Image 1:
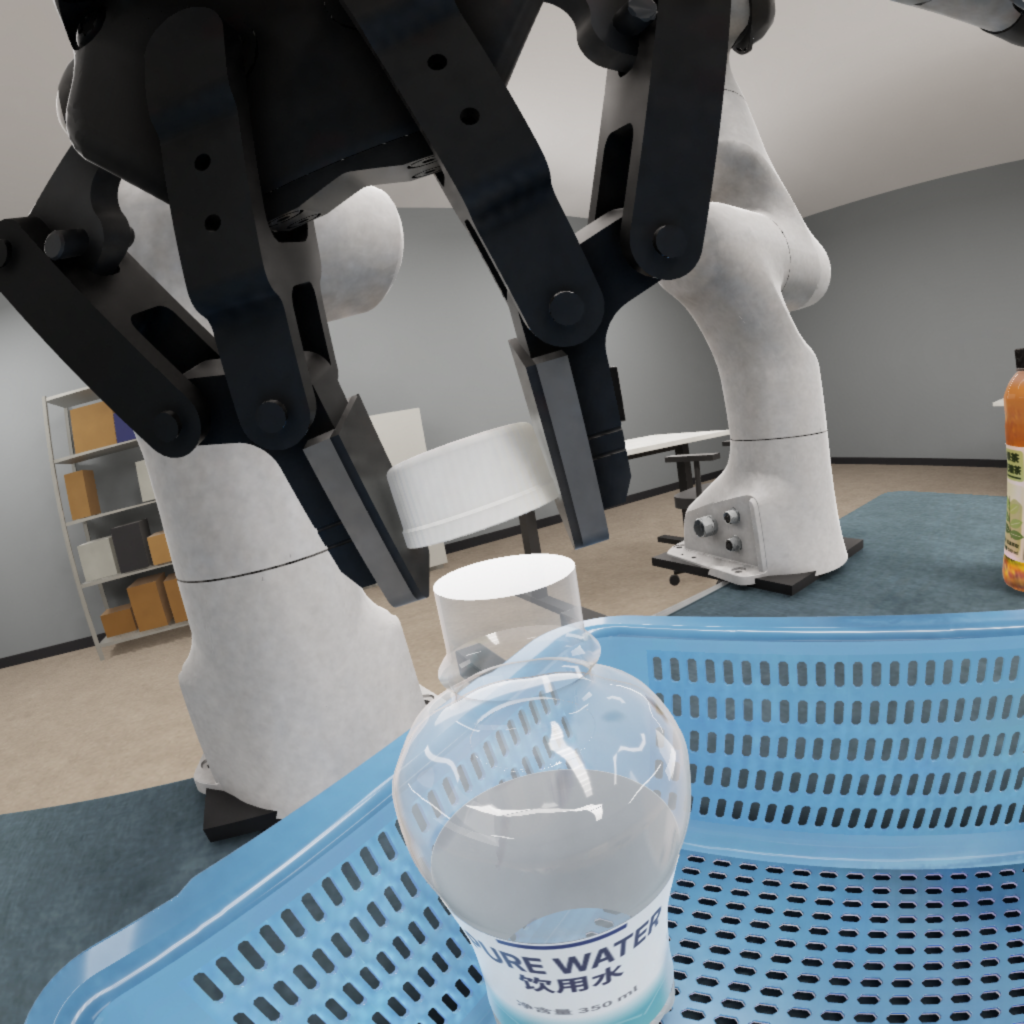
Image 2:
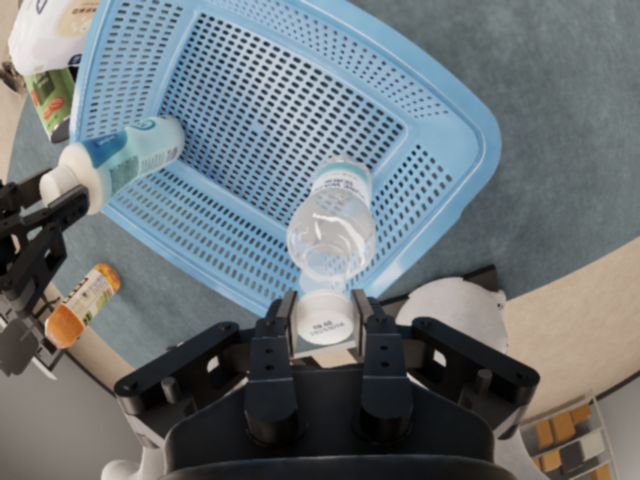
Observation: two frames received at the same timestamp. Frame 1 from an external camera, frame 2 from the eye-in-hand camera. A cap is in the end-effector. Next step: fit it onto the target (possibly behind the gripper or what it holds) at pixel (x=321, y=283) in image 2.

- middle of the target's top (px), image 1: [503, 574]
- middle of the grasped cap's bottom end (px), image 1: [483, 520]
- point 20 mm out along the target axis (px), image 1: [483, 459]
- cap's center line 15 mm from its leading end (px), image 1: [457, 445]
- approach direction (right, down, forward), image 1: [0.16, 0.97, 0.16]
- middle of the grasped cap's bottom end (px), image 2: [324, 308]
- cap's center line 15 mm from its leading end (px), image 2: [325, 330]
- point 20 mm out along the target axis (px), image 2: [315, 310]
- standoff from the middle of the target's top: 8.2 mm
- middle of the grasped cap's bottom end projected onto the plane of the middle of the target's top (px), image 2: [326, 297]
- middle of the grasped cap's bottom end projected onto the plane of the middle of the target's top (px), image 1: [490, 561]
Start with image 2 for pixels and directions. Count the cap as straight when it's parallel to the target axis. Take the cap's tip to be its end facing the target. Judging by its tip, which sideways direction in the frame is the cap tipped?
Left
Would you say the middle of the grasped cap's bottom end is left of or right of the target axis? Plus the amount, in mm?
right, 4.2 mm
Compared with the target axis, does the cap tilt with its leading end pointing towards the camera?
yes
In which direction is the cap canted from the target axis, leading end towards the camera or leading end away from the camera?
towards
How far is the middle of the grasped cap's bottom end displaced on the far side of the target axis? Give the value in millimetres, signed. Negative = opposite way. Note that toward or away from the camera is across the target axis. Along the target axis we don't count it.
+9.7
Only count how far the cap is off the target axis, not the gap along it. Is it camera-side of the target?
No.
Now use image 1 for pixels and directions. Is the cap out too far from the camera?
Yes
